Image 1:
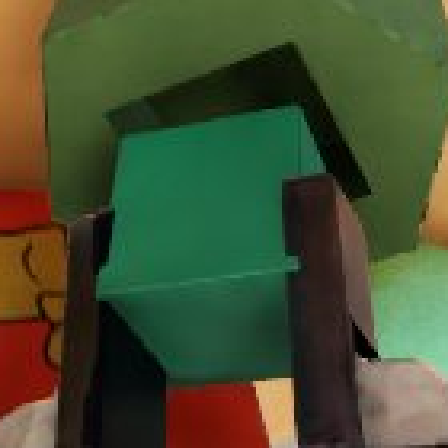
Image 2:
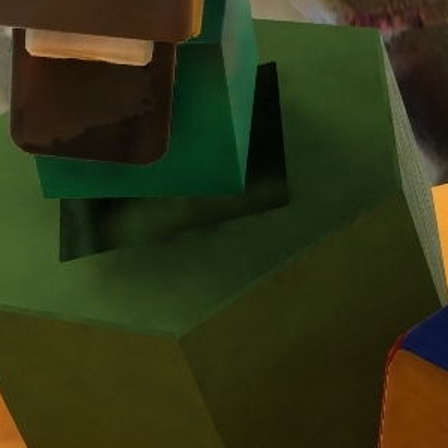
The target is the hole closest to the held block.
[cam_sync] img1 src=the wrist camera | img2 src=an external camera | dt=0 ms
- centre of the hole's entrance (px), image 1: [240, 154]
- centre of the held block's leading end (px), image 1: [237, 176]
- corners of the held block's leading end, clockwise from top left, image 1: [120, 135], [299, 102], [345, 213], [185, 238]
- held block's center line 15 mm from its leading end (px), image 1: [232, 253]
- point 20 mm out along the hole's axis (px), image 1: [235, 236]
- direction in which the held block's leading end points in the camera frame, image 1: [0.07, -0.73, 0.68]
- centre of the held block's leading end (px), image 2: [153, 128]
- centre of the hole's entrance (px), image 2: [170, 159]
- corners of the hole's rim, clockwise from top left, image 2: [62, 117], [276, 60], [289, 205], [58, 263]
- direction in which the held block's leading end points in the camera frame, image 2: [0.14, 0.71, 0.69]
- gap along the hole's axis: 6.4 mm
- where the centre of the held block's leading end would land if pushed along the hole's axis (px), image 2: [166, 160]
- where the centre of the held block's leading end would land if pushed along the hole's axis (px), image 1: [238, 151]
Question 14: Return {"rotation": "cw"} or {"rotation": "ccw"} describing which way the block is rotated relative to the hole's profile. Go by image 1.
{"rotation": "cw"}
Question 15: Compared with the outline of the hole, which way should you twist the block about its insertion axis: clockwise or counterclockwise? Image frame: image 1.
Twist it counterclockwise.
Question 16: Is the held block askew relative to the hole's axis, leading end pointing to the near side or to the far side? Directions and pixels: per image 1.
near side
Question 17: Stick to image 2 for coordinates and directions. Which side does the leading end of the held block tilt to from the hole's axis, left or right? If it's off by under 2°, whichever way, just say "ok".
left
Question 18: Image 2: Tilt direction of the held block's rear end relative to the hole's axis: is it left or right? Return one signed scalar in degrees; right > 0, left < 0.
9
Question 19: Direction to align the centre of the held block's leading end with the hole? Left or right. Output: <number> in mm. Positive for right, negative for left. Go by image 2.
0.7
